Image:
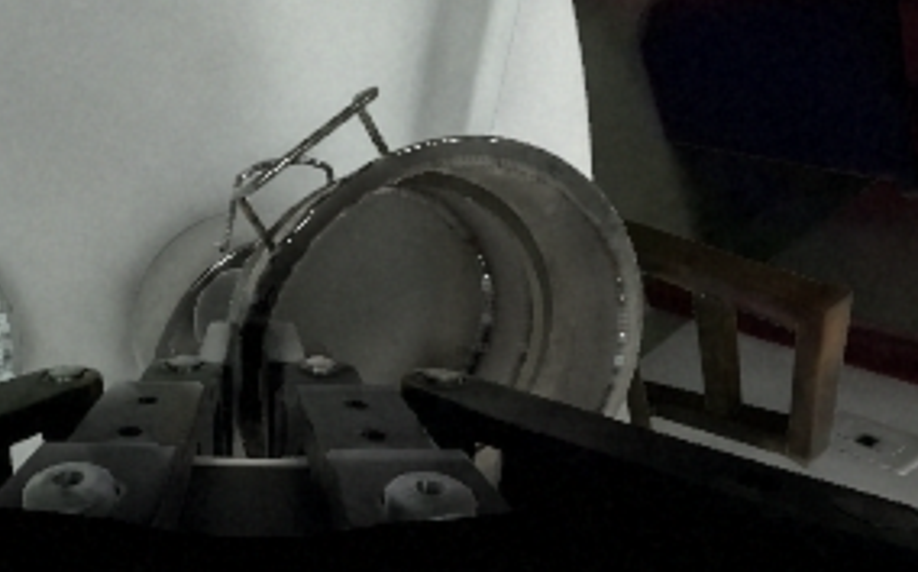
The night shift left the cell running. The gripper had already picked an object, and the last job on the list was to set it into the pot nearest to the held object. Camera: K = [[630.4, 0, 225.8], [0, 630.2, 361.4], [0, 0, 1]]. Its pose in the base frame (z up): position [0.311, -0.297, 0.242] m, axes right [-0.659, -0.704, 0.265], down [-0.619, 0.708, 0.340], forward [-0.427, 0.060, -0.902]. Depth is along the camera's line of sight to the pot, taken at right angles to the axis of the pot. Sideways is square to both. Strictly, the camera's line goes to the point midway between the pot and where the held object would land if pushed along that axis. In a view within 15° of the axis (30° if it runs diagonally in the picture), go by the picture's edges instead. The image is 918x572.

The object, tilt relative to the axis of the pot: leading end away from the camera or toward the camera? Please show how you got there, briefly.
If it were straight, the object would be seen about 32° from end-on
It's seen about 28° from end-on
Its rear end leans 32 - 28 = 4° toward the camera, so its leading end points away from the camera
Answer: away
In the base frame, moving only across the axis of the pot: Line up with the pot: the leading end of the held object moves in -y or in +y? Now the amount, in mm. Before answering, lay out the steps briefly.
Move down in the image ≈ 25.3 mm, along [-0.12, 0.99, 0.00]
Move away from the camera ≈ 2.9 mm, along [-0.99, -0.12, 0.00]
y: 25.3 × 0.99 + 2.9 × -0.12 = 24.7 mm
Answer: 24.7 mm +y
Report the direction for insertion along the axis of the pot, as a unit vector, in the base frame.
[0.00, 0.00, -1.00]
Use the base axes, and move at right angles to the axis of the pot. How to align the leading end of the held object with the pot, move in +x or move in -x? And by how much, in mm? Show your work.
Move down in the image ≈ 25.3 mm, along [-0.12, 0.99, 0.00]
Move away from the camera ≈ 2.9 mm, along [-0.99, -0.12, 0.00]
x: 25.3 × -0.12 + 2.9 × -0.99 = -5.9 mm
Answer: 5.9 mm -x
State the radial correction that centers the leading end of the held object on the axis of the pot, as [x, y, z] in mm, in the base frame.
[-6.1, 24.7, 0.0]
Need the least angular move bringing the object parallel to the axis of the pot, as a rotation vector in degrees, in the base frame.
[1, -4, 0]
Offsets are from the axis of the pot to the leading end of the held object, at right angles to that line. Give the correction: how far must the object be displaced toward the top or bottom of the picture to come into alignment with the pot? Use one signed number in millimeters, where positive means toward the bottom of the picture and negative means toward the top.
+25.3 mm
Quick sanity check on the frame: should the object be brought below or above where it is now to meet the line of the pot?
Below
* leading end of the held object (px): (363,323)
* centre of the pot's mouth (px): (303,383)
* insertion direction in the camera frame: [-0.27, -0.34, 0.90]
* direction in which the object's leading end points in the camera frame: [-0.20, -0.30, 0.93]
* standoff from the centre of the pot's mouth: 9.5 mm
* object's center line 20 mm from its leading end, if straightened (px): (398,345)
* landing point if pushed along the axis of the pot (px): (349,314)
